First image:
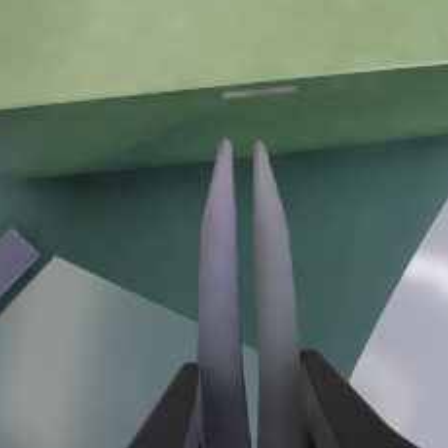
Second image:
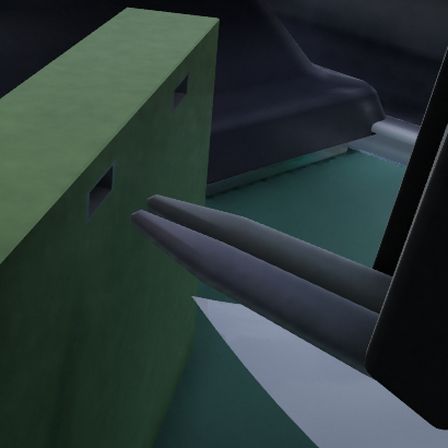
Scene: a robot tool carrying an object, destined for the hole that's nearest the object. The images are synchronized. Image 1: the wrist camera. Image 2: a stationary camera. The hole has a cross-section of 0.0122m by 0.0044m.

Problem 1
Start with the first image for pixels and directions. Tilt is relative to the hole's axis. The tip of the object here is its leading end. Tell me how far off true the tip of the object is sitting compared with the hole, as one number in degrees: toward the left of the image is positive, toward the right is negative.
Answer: -5°

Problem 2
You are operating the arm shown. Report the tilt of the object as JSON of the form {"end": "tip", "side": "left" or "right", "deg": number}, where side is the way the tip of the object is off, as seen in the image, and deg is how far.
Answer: {"end": "tip", "side": "right", "deg": 5}

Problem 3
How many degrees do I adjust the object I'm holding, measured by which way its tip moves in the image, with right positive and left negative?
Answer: -5°

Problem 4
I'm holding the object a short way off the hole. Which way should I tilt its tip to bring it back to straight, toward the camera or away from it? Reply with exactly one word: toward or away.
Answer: away

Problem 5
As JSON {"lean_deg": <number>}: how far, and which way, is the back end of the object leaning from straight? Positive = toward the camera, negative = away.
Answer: {"lean_deg": -16}

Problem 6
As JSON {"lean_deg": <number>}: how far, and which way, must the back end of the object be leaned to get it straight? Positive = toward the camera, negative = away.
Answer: {"lean_deg": 16}

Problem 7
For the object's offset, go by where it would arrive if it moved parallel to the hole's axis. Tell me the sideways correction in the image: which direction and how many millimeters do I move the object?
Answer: Right, 4 mm

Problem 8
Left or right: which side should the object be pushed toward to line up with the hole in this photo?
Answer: right

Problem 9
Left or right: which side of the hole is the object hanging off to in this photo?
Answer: left
